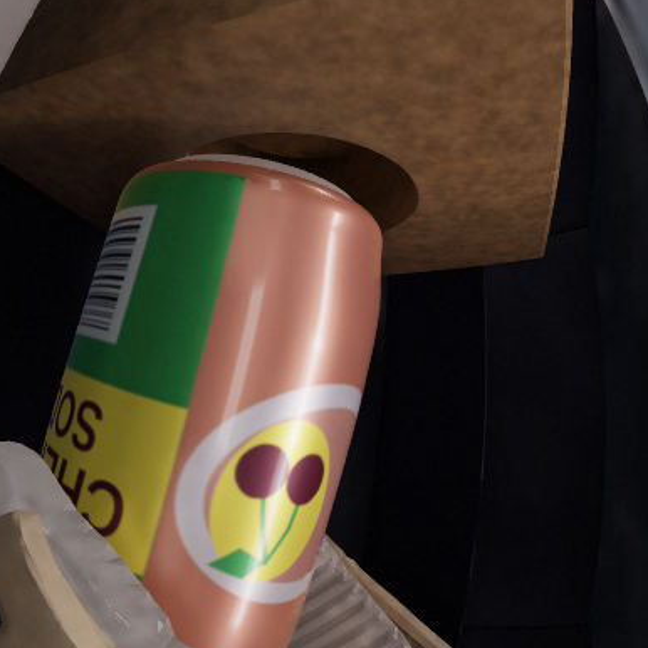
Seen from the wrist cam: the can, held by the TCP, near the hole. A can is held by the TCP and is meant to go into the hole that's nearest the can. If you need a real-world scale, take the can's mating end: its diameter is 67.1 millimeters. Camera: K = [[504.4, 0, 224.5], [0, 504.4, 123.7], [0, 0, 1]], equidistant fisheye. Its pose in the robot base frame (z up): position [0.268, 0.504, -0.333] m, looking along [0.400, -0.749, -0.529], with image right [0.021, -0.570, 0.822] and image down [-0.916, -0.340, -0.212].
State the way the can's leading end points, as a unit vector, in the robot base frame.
[0.97, -0.20, 0.12]
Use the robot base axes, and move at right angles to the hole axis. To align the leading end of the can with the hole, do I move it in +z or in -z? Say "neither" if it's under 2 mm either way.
neither
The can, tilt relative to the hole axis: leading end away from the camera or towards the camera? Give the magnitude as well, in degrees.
Towards, 3.9°
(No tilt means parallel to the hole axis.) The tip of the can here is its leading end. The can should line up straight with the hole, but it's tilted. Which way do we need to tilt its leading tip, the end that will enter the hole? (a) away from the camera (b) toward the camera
a
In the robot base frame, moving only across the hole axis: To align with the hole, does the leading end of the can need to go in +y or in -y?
-y
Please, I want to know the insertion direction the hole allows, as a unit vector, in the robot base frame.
[0.98, -0.21, 0.00]
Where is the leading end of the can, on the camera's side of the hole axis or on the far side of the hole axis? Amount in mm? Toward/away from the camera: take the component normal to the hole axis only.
Camera's side, 12.7 mm
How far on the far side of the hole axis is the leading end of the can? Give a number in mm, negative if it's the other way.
-12.7
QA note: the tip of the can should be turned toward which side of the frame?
Left
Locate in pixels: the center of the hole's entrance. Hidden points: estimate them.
(294, 200)
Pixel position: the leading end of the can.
(258, 201)
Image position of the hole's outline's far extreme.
(286, 243)
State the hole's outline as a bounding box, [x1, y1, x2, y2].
[170, 132, 418, 244]
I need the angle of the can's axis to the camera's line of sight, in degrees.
69.2°
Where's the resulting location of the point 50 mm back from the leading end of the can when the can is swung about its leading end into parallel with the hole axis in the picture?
(232, 400)
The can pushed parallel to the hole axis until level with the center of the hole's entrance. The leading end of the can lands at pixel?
(261, 176)
